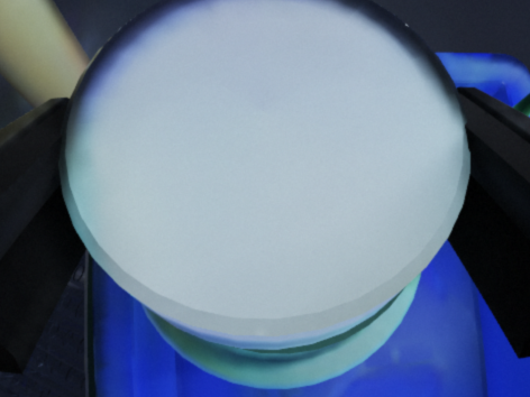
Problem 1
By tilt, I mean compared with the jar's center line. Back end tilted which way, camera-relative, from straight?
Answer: Away from the camera.
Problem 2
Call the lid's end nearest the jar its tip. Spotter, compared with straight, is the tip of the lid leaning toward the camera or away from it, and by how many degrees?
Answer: Toward the camera, 7°
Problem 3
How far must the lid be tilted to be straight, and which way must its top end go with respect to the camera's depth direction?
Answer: 7 degrees, top end toward the camera
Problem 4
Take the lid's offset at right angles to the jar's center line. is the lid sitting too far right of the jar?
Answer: no
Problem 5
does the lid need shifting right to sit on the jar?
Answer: yes
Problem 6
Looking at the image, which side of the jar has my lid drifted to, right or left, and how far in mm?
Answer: Left, 3 mm
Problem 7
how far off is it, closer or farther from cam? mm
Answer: farther, 4 mm
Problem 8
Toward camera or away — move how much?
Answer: 4 mm toward the camera.
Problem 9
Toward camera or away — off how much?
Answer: 4 mm away from the camera.
